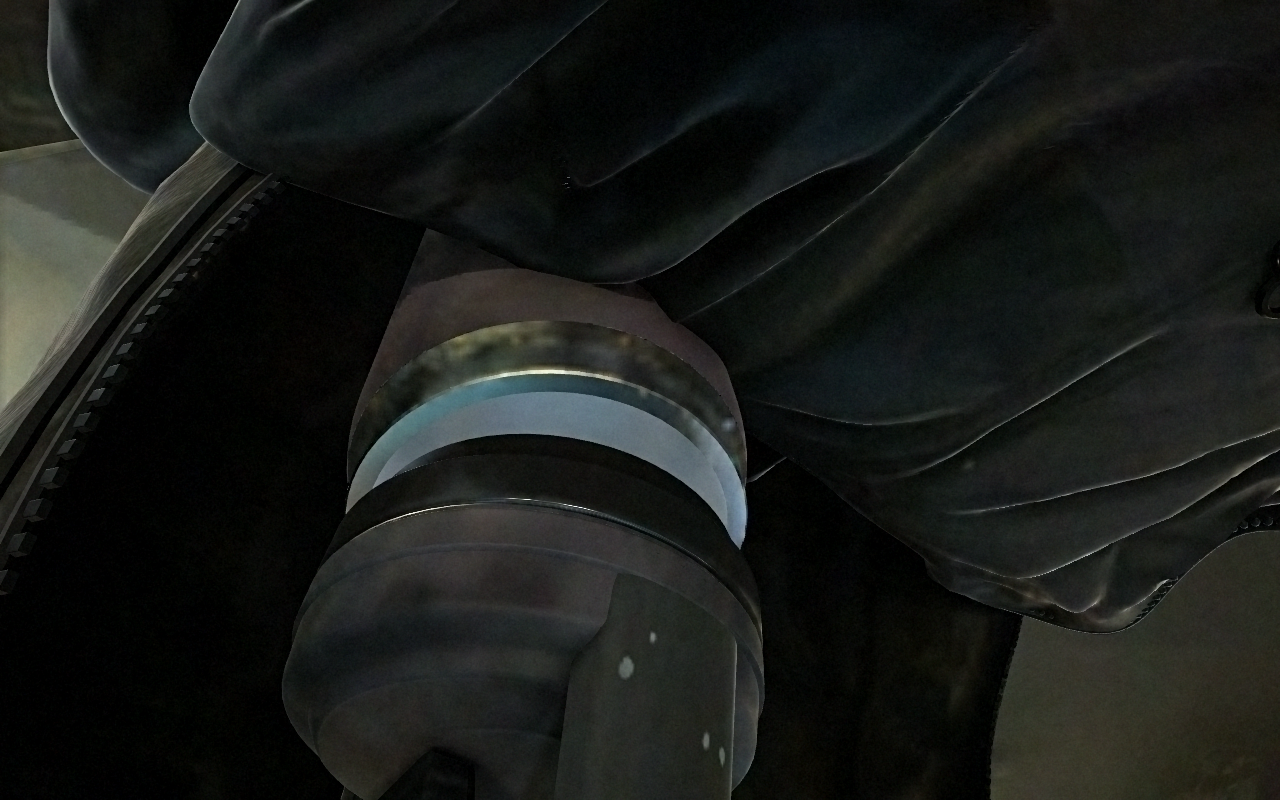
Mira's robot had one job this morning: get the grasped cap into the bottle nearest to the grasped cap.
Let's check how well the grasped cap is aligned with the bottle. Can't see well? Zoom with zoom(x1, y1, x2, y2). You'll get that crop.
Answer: zoom(160, 90, 870, 800)
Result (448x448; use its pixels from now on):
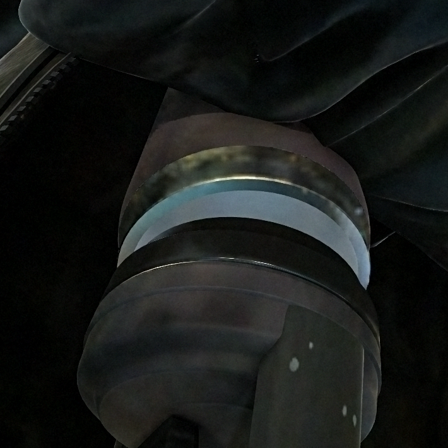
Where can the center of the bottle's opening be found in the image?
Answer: [247, 282]
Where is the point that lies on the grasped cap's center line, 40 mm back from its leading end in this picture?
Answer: [221, 440]
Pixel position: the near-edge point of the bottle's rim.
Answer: [248, 189]
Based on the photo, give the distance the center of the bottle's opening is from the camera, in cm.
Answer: 14.9 cm
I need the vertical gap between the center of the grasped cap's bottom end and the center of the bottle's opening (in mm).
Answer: 7 mm
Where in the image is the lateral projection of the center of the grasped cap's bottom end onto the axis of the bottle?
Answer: [246, 299]
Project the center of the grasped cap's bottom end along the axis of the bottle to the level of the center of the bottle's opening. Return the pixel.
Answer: [248, 284]
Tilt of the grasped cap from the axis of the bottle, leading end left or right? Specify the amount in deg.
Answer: Right, 8°
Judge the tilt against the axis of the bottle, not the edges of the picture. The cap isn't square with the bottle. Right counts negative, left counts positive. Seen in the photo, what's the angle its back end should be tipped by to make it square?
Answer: -8°
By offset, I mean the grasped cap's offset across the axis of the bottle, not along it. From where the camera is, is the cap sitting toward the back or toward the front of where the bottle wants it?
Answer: back
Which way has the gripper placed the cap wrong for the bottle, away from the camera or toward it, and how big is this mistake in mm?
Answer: Away from the camera, 1 mm.
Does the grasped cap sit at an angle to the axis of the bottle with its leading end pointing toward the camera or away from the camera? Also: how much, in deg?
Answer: Toward, 6°
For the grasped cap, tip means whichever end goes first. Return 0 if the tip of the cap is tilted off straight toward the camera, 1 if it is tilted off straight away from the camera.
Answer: 0
